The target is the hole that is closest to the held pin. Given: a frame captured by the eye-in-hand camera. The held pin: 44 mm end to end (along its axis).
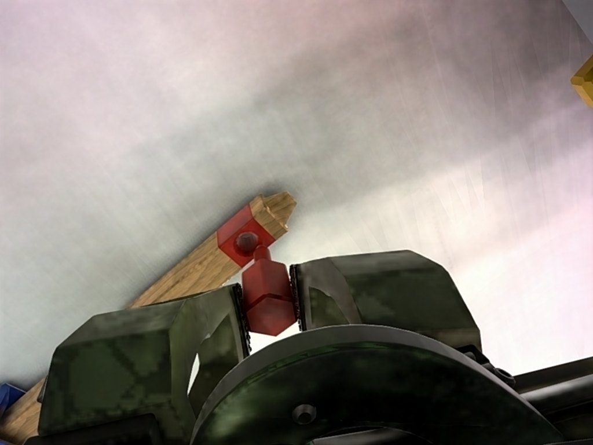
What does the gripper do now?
Tilt the held pin's back end 3.5° right, pivoting on its leading end. Move the held pin 5 mm left and 1 mm toward the camera. Then push it straight in.

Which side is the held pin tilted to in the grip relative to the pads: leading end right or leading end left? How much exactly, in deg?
Left, 0.7°
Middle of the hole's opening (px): (248, 244)
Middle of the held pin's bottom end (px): (260, 247)
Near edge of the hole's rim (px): (245, 232)
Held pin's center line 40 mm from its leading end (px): (270, 309)
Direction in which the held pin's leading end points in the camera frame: [-0.16, -0.46, 0.87]
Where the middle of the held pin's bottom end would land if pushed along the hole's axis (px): (259, 243)
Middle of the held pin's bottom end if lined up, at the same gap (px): (248, 248)
